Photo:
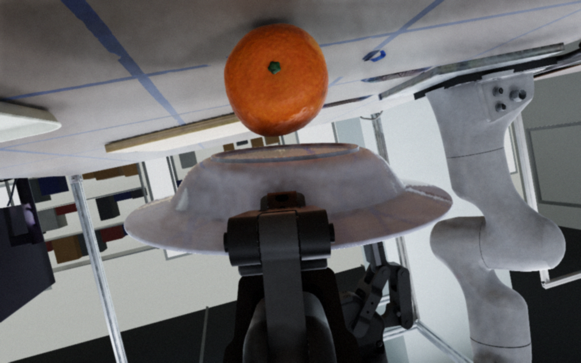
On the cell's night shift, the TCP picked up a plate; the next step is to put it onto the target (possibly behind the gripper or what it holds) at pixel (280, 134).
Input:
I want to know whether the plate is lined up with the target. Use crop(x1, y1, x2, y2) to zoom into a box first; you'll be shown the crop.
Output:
crop(170, 30, 390, 250)
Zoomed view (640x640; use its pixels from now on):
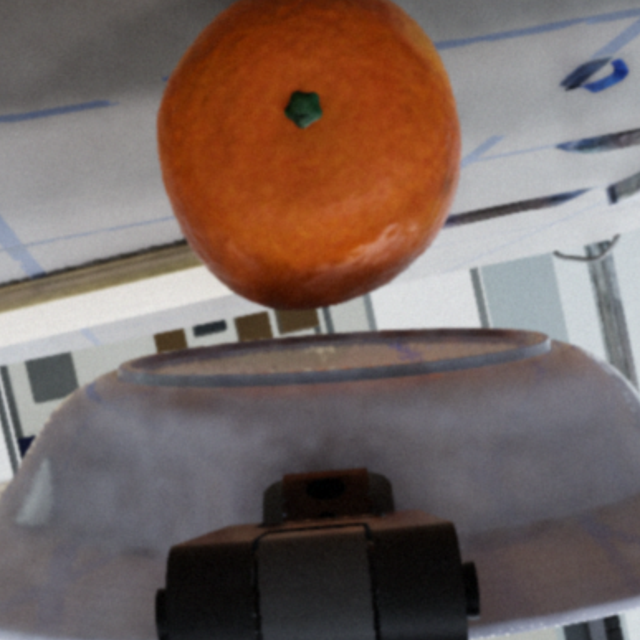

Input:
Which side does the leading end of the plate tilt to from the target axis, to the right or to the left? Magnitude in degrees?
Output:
right, 8°

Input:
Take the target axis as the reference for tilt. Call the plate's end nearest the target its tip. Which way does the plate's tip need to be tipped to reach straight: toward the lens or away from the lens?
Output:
Away from the lens, by 6°.

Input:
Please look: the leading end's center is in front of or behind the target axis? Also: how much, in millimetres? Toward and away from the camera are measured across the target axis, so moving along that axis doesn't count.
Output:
Unclear from this view: somewhere between 19 mm in front and 11 mm behind. I'd look again from closer, or from another side.
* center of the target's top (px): (322, 302)
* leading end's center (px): (333, 347)
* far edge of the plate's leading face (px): (333, 332)
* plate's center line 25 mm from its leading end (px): (340, 448)
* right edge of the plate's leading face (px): (545, 332)
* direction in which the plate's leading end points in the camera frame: [-0.07, -0.98, -0.17]
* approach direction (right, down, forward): [-0.21, -0.97, -0.07]
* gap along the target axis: 12 mm
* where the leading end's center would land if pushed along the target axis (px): (323, 301)
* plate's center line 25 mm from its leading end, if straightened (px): (355, 447)
